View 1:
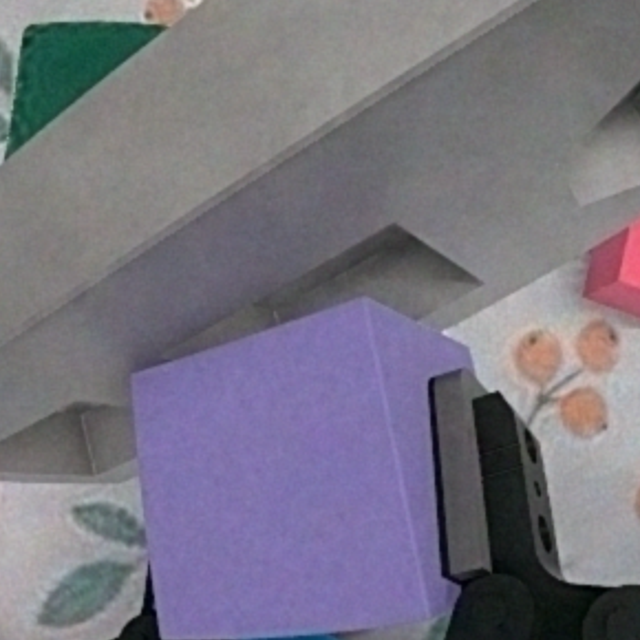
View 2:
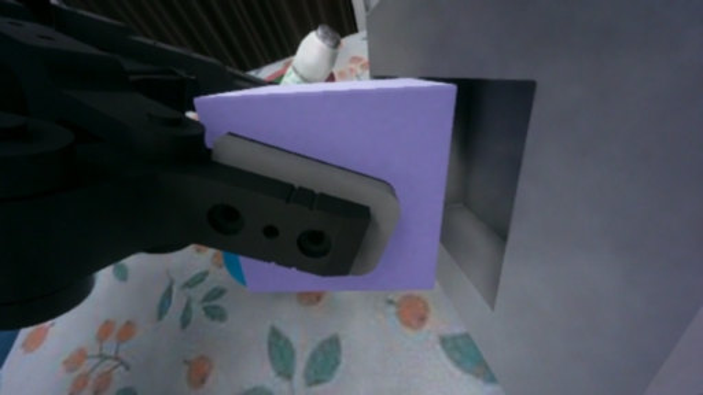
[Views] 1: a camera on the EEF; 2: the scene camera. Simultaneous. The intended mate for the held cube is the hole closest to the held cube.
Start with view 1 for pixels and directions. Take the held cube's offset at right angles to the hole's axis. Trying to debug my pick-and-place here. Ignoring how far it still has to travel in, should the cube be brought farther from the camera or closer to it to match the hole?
Closer
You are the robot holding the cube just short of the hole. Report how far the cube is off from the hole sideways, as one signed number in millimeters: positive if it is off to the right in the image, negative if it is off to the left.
-7.6 mm
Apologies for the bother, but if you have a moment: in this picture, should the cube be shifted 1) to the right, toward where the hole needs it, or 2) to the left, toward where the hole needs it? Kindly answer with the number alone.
1
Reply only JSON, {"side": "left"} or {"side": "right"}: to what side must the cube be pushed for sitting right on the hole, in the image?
{"side": "right"}
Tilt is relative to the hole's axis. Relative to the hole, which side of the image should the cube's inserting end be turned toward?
Left
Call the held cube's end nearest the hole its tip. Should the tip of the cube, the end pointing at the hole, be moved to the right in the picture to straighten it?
No
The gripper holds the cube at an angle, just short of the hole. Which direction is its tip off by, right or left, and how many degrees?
Right, 10 degrees
